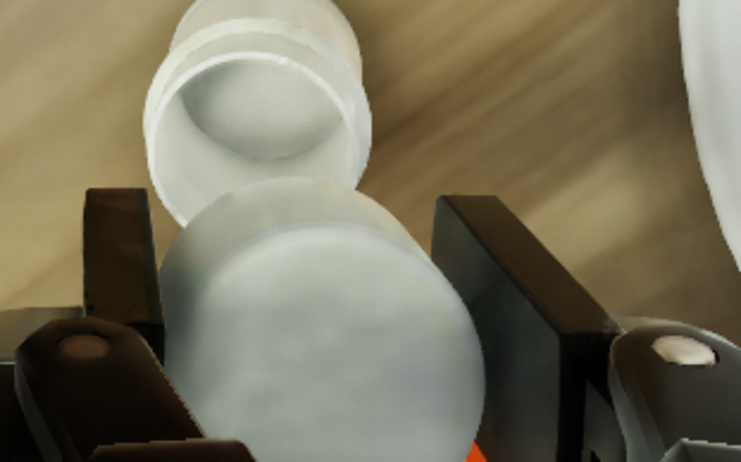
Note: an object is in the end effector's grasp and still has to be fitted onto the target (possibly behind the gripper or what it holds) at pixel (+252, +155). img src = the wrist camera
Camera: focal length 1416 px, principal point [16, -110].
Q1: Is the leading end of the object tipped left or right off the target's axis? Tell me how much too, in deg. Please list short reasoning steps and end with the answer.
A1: Leading end at [292, 317]
20 mm back along its center line: [329, 389]
If it were straight, that would be at [291, 405]
The difference has a component of 37.4 px right
At about 10.25 px/mm, that's 37.4 / 10.25 = 3.6 mm
Its rear end leans asin(3.6 / 20) = 10° that way, so its leading end points left
Answer: Left, 10 degrees

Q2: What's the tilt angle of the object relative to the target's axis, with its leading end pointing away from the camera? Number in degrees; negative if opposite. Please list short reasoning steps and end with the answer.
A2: Leading end at [292, 317]
20 mm back along its center line: [329, 389]
If it were straight, that would be at [291, 405]
The difference has a component of 18.5 px towards the camera
At about 9.32 px/mm, that's 18.5 / 9.32 = 2.0 mm
Its rear end leans asin(2.0 / 20) = 6° that way, so its leading end points away from the camera
Answer: +6

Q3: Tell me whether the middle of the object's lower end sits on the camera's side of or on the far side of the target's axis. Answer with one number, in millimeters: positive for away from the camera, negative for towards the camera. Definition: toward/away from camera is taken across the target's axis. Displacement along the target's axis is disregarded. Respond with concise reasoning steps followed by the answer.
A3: Leading end at [292, 317], target at [252, 155]
Gap along the axis ≈ 37.4 mm
Pushed straight on, it lands at [294, 200]
Its miss has a component of 41.1 px away from the camera
Scale that way ≈ 6.85 px/mm
Offset = 41.1 / 6.85 = 6.0 mm
Answer: +6.0

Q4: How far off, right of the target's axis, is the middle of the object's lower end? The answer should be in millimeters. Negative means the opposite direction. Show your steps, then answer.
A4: Leading end at [292, 317], target at [252, 155]
Gap along the axis ≈ 37.4 mm
Pushed straight on, it lands at [294, 200]
Its miss has a component of 44.9 px right
Scale that way ≈ 7.29 px/mm
Offset = 44.9 / 7.29 = 6.2 mm
Answer: +6.2
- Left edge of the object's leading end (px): [149, 310]
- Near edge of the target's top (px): [258, 51]
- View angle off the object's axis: 22 degrees
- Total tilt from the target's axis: 12 degrees
